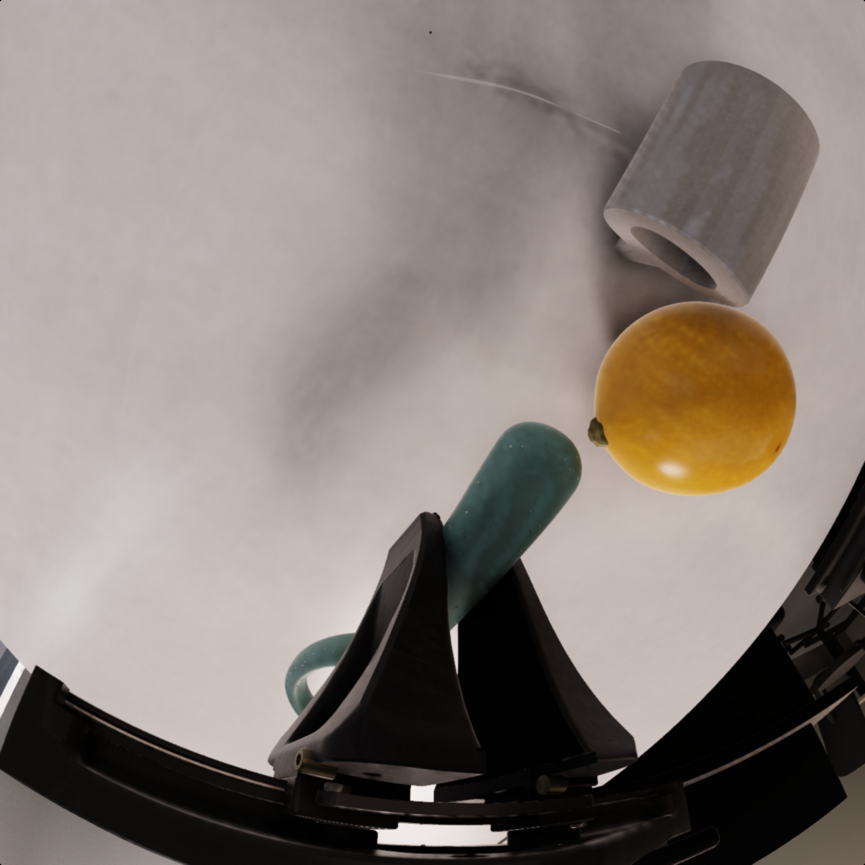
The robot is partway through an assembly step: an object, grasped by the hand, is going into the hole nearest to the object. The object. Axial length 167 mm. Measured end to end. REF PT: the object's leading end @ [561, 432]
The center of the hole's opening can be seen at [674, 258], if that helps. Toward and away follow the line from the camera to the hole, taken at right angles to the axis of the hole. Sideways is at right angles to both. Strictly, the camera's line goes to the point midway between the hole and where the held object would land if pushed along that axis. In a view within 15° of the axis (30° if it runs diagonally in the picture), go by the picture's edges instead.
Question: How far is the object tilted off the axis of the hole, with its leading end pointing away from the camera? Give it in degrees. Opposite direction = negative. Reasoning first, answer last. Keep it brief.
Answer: If it were straight, the object would be seen about 104° from end-on
It's seen about 99° from end-on
Its back end leans 104 - 99 = 5° towards the camera, so its leading end points away from the camera
So: 5

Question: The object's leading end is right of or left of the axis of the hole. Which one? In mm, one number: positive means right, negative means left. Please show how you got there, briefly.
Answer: Leading end at [561, 432], hole at [674, 258]
Gap along the axis ≈ 51.5 mm
Pushed straight in, it lands at [674, 254]
Its miss has a component of 2.0 px left
Scale that way ≈ 4.26 px/mm
Offset = 2.0 / 4.26 = 0.5 mm
So: -0.5

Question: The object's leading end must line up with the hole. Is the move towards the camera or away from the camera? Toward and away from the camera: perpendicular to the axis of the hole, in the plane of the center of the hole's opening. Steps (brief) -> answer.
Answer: Leading end at [561, 432], hole at [674, 258]
Gap along the axis ≈ 51.5 mm
Pushed straight in, it lands at [674, 254]
Its miss has a component of 3.0 px towards the camera
Scale that way ≈ 0.99 px/mm
Offset = 3.0 / 0.99 = 3.0 mm
So: Away
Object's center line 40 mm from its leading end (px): [472, 547]
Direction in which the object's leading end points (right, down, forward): [0.51, -0.79, -0.33]
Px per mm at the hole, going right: 4.2
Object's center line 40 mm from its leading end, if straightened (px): [478, 544]
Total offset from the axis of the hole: 3.1 mm
